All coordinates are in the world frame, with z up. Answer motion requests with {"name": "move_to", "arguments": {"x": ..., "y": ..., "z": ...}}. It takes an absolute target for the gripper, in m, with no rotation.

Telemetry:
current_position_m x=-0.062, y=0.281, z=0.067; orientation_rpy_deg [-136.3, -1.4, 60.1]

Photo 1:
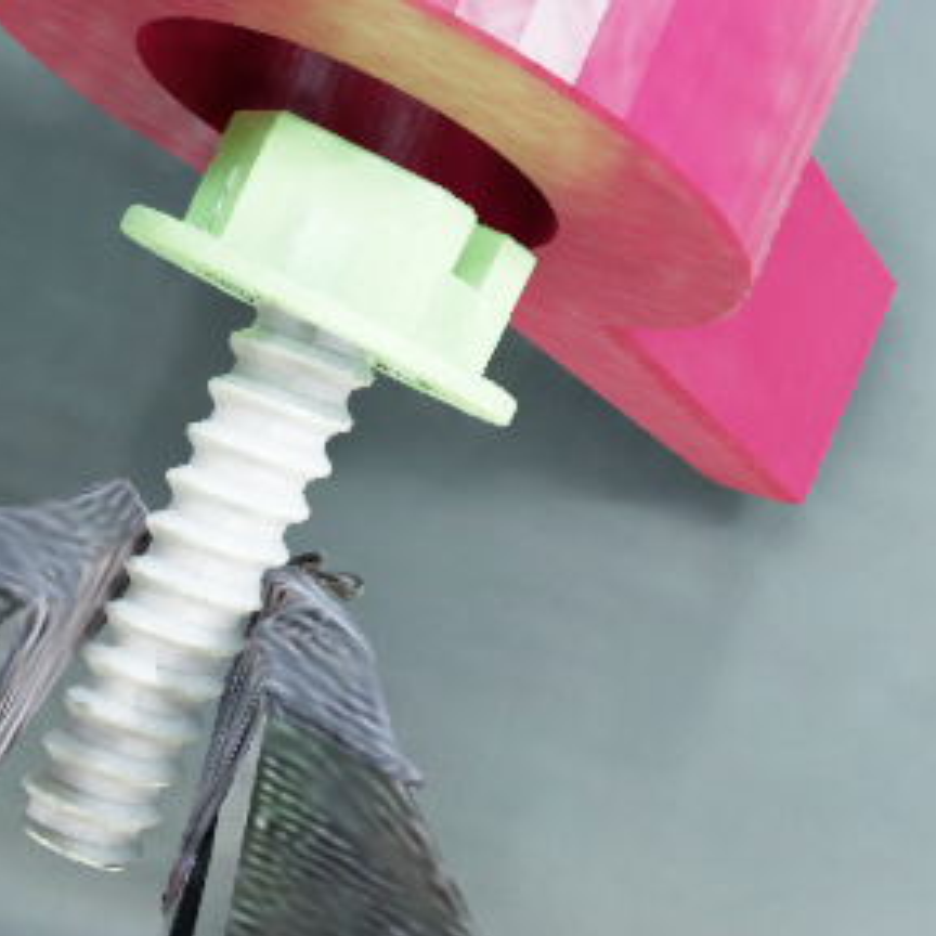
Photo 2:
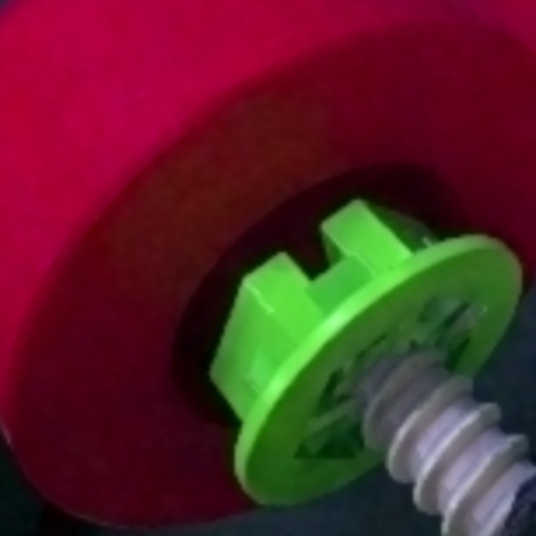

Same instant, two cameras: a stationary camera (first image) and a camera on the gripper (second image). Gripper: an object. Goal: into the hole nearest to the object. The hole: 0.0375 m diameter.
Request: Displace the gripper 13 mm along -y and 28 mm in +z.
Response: {"name": "move_to", "arguments": {"x": -0.062, "y": 0.268, "z": 0.095}}
